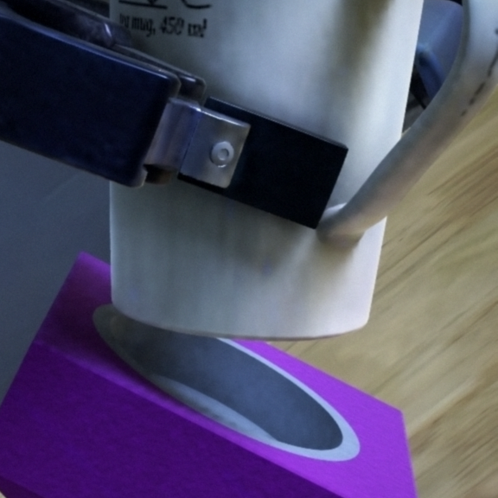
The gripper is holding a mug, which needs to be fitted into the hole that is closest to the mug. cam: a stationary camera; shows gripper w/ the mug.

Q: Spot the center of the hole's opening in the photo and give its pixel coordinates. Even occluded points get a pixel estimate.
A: (226, 379)
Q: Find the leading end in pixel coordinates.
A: (238, 313)
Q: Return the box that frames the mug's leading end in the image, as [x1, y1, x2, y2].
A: [111, 286, 367, 343]
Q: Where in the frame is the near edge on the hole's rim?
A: (210, 411)
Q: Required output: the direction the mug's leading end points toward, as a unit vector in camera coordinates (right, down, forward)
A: [-0.06, 0.97, 0.22]
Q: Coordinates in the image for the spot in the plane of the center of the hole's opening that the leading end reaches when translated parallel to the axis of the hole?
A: (199, 386)
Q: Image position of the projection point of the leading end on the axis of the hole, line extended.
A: (264, 308)
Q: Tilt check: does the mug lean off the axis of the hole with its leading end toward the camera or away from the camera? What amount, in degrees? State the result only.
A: 0°
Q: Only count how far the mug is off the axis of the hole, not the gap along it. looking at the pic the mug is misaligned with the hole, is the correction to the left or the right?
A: to the right
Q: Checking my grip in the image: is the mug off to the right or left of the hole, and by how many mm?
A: Left, 6 mm
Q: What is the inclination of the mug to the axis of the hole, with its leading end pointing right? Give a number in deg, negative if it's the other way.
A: 23
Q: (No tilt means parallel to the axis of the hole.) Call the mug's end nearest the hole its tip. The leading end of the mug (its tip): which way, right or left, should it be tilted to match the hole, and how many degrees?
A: Left, 23°
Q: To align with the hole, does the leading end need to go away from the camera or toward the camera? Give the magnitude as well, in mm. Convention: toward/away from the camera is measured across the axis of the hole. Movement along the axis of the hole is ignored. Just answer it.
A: 20 mm away
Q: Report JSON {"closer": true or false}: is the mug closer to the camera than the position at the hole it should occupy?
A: {"closer": true}
